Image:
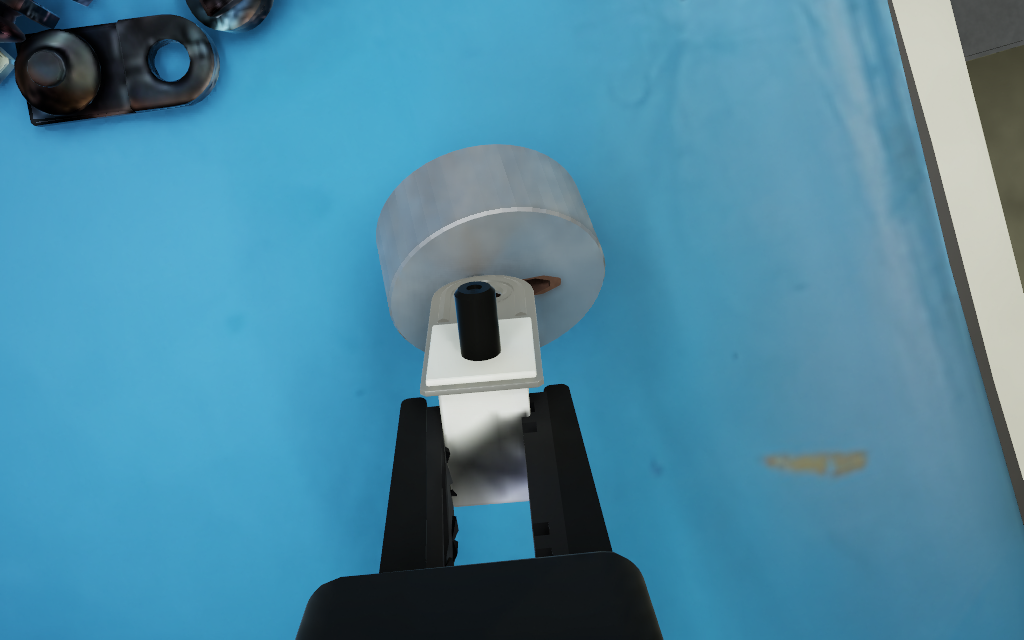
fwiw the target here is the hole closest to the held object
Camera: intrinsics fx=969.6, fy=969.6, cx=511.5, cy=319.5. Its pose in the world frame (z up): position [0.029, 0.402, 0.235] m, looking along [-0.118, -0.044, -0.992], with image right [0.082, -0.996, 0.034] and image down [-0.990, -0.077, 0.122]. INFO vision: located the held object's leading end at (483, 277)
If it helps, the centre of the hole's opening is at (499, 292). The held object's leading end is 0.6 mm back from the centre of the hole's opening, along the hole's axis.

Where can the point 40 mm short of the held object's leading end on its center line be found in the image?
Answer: (481, 386)

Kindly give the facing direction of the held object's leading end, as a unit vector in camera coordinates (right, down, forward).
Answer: [-0.02, -0.41, 0.91]

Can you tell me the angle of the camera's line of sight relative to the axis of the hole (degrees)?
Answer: 49°

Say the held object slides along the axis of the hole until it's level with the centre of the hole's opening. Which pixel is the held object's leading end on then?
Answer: (482, 275)

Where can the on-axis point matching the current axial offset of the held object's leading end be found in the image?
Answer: (500, 295)

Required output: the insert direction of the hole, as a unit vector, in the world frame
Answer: [0.64, 0.25, -0.73]

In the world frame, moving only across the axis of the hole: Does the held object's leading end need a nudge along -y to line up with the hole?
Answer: yes

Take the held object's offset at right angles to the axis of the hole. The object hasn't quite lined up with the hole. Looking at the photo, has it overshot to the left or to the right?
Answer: It has overshot to the left.

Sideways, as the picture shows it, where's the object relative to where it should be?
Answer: Too far left

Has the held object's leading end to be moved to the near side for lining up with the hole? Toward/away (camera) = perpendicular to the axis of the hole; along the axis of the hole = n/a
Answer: no

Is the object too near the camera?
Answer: Yes

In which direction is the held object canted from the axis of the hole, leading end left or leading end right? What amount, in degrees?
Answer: right, 6°

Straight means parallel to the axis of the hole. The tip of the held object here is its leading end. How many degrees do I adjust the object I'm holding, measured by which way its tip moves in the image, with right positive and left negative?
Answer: -6°

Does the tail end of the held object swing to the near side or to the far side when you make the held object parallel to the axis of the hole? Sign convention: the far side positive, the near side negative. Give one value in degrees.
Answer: 27

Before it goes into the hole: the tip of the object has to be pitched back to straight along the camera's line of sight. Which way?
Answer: Toward the lens
